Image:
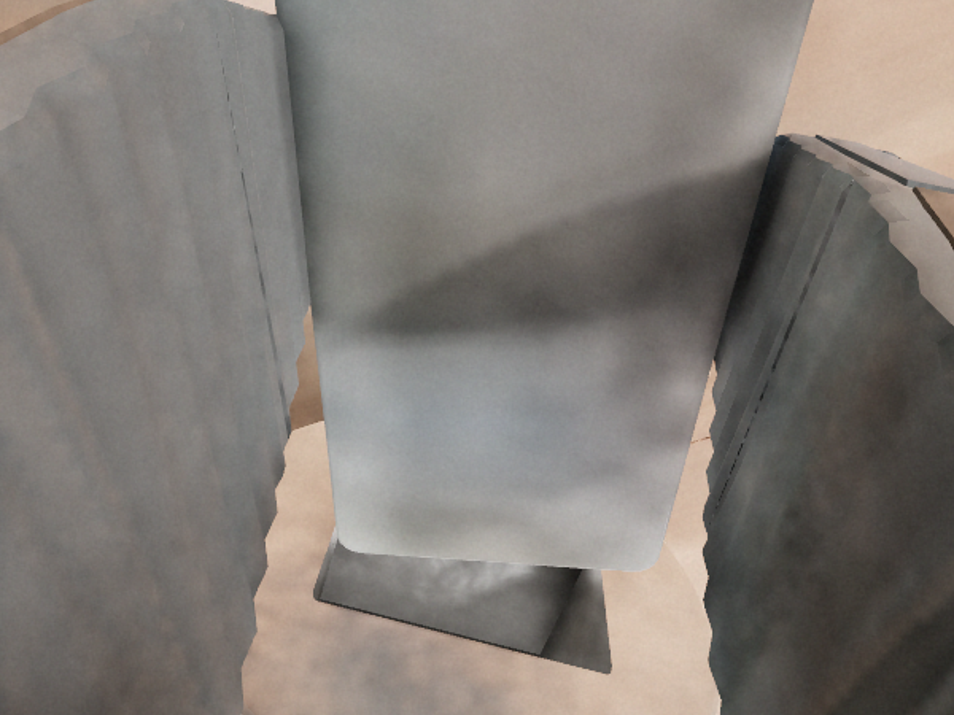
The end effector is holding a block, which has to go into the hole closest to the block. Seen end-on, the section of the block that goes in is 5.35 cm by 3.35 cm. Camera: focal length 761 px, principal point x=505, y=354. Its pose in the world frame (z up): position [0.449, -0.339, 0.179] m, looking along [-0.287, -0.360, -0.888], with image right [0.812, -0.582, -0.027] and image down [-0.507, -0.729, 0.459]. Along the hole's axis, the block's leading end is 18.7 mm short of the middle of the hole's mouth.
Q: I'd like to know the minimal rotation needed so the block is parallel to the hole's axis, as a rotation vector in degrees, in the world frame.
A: [-6, 8, -14]
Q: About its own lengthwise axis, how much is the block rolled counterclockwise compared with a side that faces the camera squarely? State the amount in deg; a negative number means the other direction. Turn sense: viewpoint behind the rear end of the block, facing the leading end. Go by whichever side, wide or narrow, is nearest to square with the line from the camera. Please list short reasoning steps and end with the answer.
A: Across its leading end, its midline runs from x=362, y=482 to x=640, y=502
Square to the camera, that would run from x=362, y=481 to x=640, y=503
So it's rolled about 1° counterclockwise
=> 1
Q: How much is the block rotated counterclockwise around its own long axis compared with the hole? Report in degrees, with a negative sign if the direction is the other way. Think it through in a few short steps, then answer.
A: Across its leading end, its midline runs from x=362, y=482 to x=640, y=502
Matched to the hole, that would run from x=362, y=480 to x=640, y=504
So it's rolled about 1° counterclockwise
=> 1
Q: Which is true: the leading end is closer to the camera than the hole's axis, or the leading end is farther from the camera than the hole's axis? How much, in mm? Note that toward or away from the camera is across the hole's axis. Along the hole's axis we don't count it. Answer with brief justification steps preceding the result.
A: Leading end at x=501, y=492, hole at x=472, y=567
Gap along the axis ≈ 18.7 mm
Pushed straight in, it lands at x=471, y=565
Its miss has a component of 1.8 px farther from the camera
Scale that way ≈ 3.55 px/mm
Offset = 1.8 / 3.55 = 0.5 mm
=> 0.5 mm farther
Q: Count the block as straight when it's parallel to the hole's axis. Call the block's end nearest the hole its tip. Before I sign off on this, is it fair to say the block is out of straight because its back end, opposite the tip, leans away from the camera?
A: No
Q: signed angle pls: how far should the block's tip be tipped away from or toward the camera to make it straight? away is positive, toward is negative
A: -12°
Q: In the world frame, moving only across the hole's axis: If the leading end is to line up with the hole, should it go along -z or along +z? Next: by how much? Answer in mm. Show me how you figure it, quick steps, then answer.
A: Move right ≈ 0.2 mm, along [0.58, -0.79, 0.20]
Move farther from the camera ≈ -0.5 mm, along [0.12, -0.16, -0.98]
z: 0.2 × 0.2 + -0.5 × -0.98 = 0.5 mm
=> 0.5 mm +z
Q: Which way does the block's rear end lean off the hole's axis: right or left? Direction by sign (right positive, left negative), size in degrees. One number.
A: -12
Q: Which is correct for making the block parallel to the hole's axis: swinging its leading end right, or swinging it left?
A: left
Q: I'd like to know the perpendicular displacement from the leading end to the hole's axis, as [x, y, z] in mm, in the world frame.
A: [0.1, -0.1, 0.5]
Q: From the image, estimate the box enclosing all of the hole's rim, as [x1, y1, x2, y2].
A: [309, 475, 613, 676]
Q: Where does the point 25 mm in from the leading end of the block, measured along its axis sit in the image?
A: x=509, y=387
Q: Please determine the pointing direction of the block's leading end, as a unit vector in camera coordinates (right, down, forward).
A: [-0.06, 0.80, 0.60]
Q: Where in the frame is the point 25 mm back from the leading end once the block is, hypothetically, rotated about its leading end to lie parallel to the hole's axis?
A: x=546, y=380
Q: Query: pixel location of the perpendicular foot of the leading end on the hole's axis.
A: x=501, y=494
